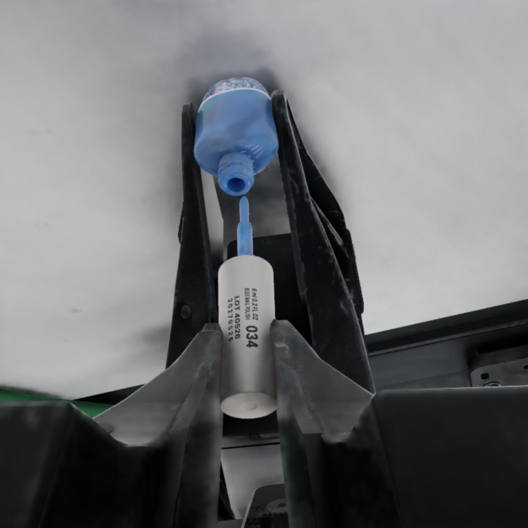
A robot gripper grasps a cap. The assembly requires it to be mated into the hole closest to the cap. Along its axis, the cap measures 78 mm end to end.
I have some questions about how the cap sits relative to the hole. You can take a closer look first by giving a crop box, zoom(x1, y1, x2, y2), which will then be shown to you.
zoom(180, 150, 310, 280)
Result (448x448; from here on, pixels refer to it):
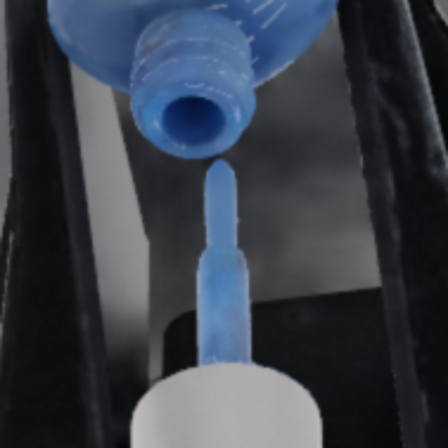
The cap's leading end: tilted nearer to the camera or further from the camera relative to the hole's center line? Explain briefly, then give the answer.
Leading end at [220, 164]
30 mm back along its center line: [225, 388]
If it were straight, that would be at [226, 394]
The difference has a component of 5.9 px nearer to the camera
At about 7.09 px/mm, that's 5.9 / 7.09 = 0.8 mm
Its rear end leans asin(0.8 / 30) = 2° that way, so its leading end points further from the camera
=> further
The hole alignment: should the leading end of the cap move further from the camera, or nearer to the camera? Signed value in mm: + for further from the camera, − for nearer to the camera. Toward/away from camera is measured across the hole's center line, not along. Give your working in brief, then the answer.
Leading end at [220, 164], hole at [193, 121]
Gap along the axis ≈ 4.4 mm
Pushed straight in, it lands at [219, 135]
Its miss has a component of 14.5 px further from the camera
Scale that way ≈ 7.38 px/mm
Offset = 14.5 / 7.38 = 2.0 mm
=> -2.0
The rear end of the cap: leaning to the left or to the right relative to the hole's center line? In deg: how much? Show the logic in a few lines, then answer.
Leading end at [220, 164]
30 mm back along its center line: [225, 388]
If it were straight, that would be at [226, 394]
The difference has a component of 1.2 px to the left
At about 11.13 px/mm, that's 1.2 / 11.13 = 0.1 mm
Its rear end leans asin(0.1 / 30) = 0° that way
=> 0 deg
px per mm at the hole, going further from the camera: 7.4
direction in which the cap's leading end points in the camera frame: [-0.04, -0.75, 0.66]
